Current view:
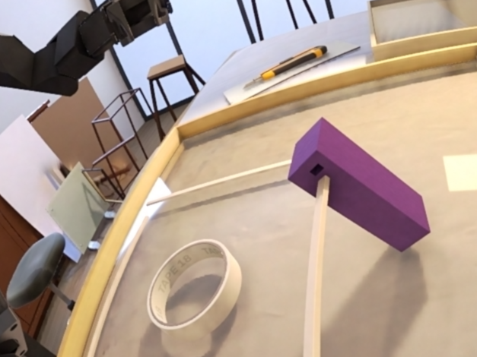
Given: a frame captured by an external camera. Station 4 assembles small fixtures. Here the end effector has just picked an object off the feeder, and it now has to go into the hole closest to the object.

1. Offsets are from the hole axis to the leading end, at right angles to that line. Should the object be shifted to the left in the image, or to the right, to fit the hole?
It should be shifted to the left.
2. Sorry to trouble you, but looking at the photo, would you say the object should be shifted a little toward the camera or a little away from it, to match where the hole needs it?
toward
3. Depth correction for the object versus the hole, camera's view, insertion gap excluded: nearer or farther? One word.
nearer
